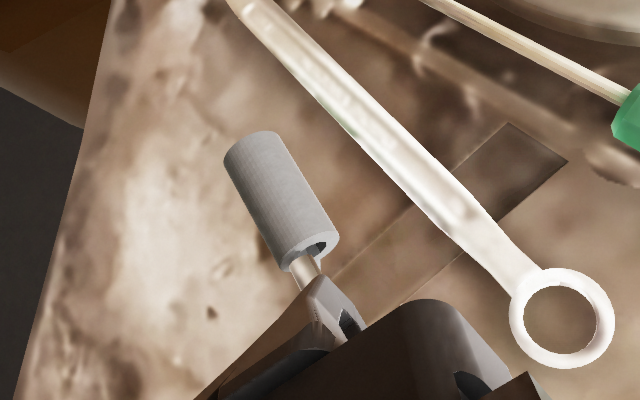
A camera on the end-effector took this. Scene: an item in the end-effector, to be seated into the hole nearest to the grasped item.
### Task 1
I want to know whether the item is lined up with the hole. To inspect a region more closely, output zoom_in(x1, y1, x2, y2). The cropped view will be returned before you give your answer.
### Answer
zoom_in(240, 210, 340, 310)
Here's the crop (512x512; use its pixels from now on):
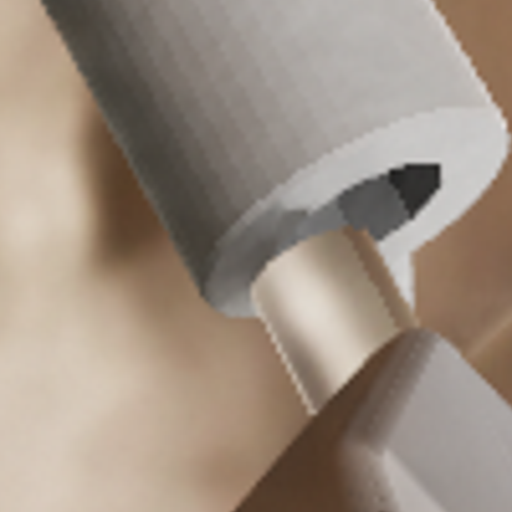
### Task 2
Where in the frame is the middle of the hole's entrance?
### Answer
[359, 219]
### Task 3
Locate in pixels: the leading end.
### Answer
[310, 267]
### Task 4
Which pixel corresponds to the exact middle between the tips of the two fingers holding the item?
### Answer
[425, 480]
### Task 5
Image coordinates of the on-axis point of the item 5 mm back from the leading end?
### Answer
[348, 337]
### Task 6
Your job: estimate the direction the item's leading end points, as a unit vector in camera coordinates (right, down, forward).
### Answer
[-0.45, -0.76, 0.46]
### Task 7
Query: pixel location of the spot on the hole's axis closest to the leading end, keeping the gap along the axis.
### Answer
[381, 257]
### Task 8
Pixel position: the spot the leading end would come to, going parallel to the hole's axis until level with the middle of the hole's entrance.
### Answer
[288, 227]
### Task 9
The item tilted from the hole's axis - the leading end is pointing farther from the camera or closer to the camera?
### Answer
Farther
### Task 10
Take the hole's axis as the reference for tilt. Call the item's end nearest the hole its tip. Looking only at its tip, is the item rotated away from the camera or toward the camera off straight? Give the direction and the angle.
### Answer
Away from the camera, 4°
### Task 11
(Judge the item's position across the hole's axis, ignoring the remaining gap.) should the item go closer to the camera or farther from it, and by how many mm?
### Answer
farther from the camera, 4.9 mm
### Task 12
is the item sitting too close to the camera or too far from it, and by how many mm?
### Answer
too close to the camera, 4.9 mm
